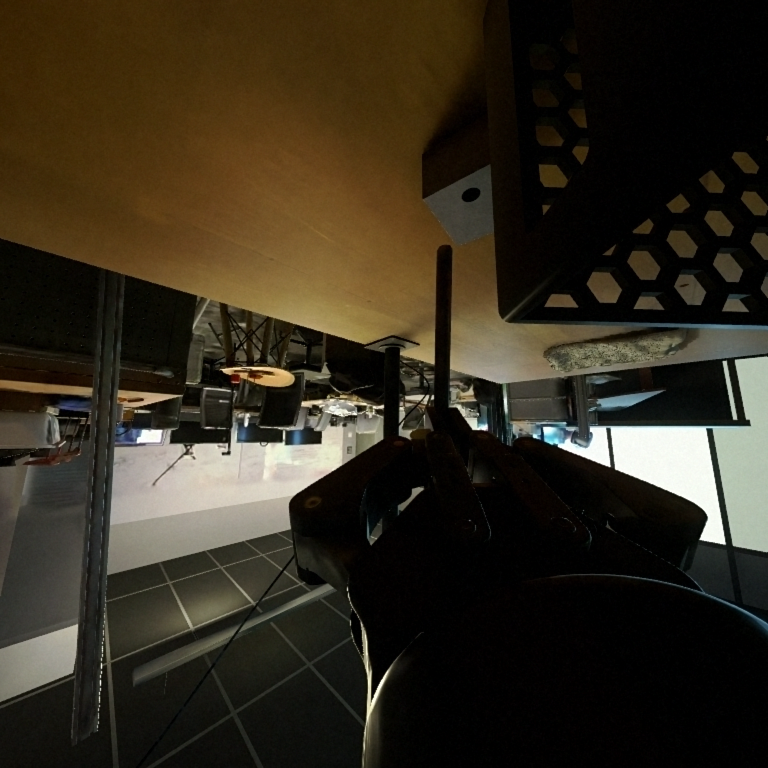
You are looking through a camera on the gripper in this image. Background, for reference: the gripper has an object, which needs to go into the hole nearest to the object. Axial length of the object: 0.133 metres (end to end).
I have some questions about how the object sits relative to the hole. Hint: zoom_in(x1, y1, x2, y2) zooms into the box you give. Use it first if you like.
zoom_in(360, 170, 500, 310)
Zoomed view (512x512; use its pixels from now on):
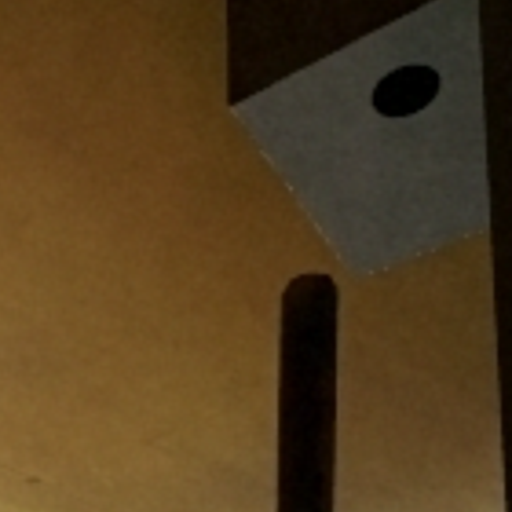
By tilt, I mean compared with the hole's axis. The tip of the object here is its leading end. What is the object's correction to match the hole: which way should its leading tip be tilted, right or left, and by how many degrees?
Left, 3 degrees
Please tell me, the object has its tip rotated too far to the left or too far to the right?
Too far to the right.
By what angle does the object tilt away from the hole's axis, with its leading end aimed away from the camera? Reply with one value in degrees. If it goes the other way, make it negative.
-11
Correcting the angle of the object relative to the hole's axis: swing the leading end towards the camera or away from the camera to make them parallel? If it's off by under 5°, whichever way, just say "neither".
Away
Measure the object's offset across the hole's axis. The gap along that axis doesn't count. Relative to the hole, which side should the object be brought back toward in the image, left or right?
Right
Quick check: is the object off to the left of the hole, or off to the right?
It's off to the left.
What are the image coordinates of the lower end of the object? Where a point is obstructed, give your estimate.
(309, 281)
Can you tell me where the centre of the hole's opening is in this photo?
(405, 91)
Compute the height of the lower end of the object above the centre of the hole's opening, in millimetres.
32.8
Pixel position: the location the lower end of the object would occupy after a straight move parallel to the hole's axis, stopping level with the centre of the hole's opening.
(306, 103)
